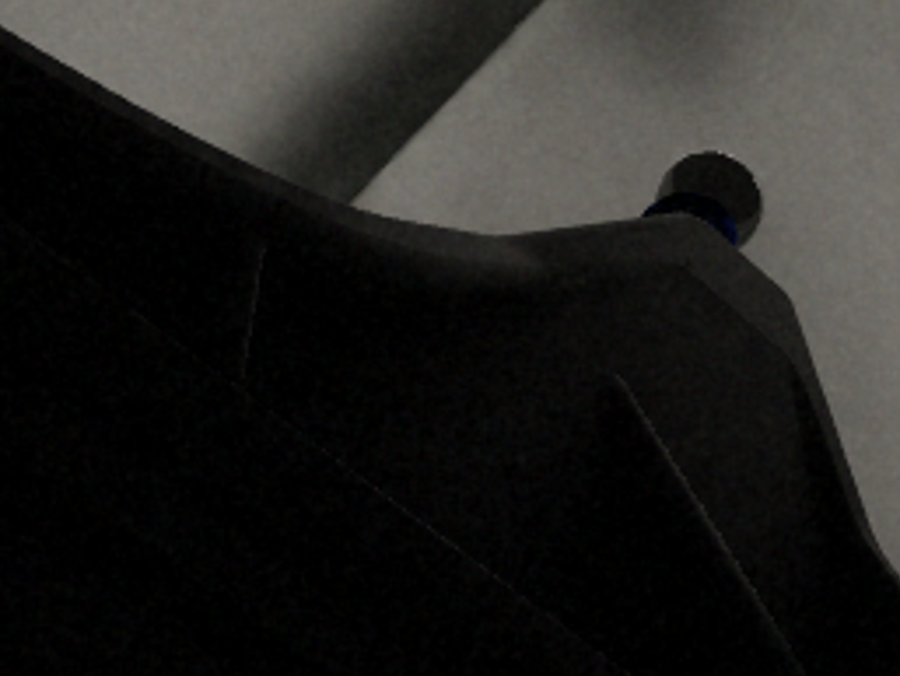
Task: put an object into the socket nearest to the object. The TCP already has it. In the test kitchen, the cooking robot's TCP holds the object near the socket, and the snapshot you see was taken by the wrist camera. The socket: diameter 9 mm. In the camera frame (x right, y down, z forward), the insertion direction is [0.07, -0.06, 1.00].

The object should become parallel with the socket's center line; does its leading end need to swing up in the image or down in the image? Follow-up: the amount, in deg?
Hard to tell from this view: somewhere between 4° down and 49° down. A closer look or another angle would help.
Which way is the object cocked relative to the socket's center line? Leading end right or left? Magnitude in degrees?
Unclear from this view: somewhere between 16° left and 29° right. A closer look or another angle would help.
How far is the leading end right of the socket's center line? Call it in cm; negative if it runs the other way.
-0.03
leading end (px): (687, 234)
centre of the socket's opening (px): (708, 203)
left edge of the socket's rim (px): (656, 203)
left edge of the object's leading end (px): (636, 234)
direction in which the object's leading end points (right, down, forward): [0.06, -0.36, 0.93]
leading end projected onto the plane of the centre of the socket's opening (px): (704, 200)
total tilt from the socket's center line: 18°
